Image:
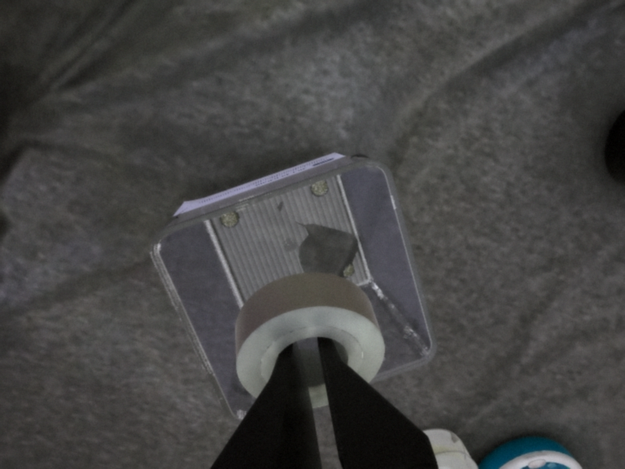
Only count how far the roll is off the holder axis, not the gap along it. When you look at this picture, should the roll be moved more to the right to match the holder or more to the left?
right
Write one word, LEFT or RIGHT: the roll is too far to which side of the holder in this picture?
LEFT
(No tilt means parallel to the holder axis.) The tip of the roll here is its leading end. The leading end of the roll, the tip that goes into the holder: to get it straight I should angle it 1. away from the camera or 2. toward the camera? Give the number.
1
